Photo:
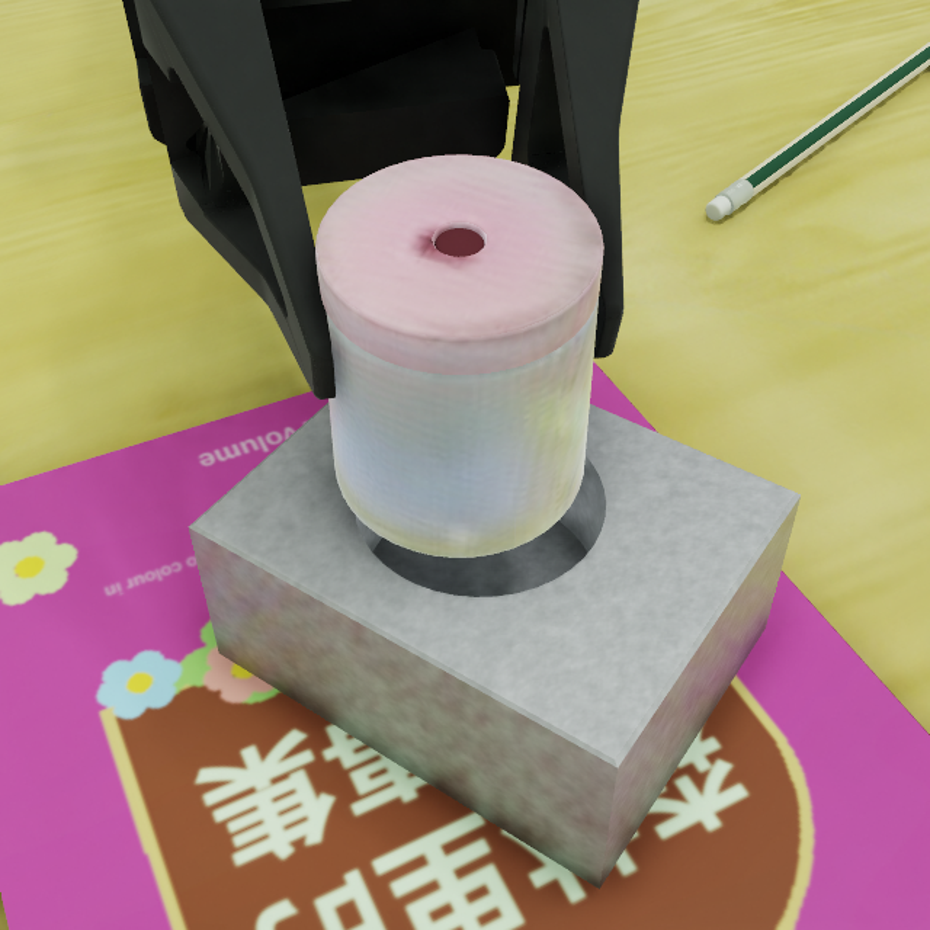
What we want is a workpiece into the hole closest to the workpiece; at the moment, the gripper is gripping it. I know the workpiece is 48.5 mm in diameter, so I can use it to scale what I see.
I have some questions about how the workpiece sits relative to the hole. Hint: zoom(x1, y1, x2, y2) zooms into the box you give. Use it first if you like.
zoom(150, 90, 720, 660)
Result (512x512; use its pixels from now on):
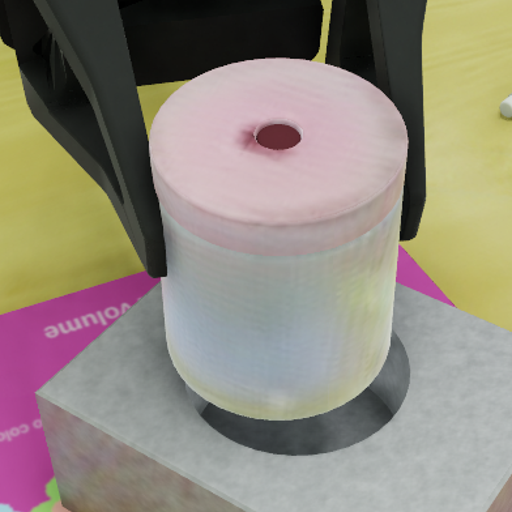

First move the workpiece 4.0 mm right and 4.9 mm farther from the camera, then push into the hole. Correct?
Not yet. That move goes the wrong way. Tilt the workpiece's rear end 4° farther from the camera, pivoting on its lower end. Move the workpiece 4.0 mm right and 4.9 mm closer to the camera. Then guide it straight in.

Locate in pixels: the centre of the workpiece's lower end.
x=278, y=334

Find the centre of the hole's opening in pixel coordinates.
x=297, y=367

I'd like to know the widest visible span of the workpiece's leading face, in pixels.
222 px

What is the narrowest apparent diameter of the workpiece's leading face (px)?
167 px

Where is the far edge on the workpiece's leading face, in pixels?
x=278, y=255

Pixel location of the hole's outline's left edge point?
x=184, y=368

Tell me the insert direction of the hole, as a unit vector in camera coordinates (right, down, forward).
[0.01, 0.71, 0.71]

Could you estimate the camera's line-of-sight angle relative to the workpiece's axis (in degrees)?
41°

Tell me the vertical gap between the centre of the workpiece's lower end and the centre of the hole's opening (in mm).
5.4 mm

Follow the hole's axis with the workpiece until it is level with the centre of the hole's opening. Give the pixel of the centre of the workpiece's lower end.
x=278, y=351
